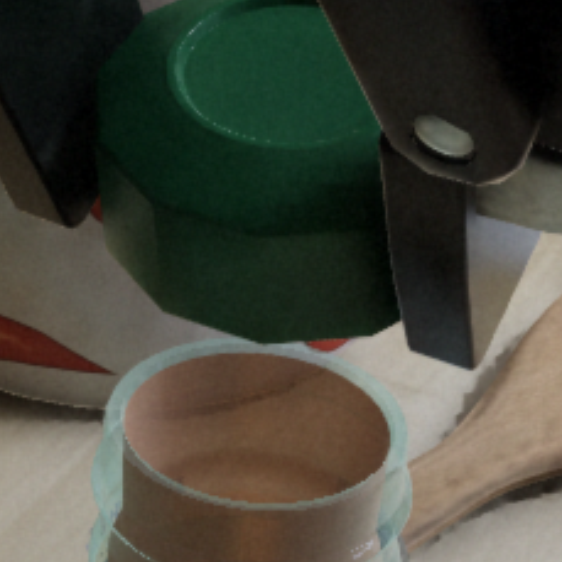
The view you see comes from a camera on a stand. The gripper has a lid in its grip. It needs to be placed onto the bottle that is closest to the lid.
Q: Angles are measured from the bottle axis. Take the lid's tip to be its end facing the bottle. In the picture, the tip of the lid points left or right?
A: right

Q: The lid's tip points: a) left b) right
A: b

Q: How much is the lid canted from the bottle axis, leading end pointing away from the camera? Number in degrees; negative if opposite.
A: 15

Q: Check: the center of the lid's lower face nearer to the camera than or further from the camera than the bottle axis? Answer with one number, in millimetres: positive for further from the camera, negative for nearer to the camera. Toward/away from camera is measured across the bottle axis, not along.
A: 1.9

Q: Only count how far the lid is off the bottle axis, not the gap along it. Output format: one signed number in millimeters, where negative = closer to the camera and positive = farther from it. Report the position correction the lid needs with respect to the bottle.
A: -1.9

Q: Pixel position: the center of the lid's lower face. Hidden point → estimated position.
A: (298, 202)

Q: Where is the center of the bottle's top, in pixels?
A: (258, 418)

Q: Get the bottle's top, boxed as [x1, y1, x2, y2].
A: [105, 336, 410, 512]

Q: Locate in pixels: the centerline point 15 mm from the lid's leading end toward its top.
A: (295, 85)

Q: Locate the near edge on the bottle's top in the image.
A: (249, 513)

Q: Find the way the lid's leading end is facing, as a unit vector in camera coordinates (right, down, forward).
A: [-0.01, 0.59, 0.80]

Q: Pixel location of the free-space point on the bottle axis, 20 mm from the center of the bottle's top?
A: (272, 264)

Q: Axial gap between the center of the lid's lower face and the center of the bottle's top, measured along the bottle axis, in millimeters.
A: 26.5 mm

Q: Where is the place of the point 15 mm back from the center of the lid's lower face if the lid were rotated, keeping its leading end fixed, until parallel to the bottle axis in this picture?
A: (311, 66)

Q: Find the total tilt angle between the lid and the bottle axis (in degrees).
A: 16°
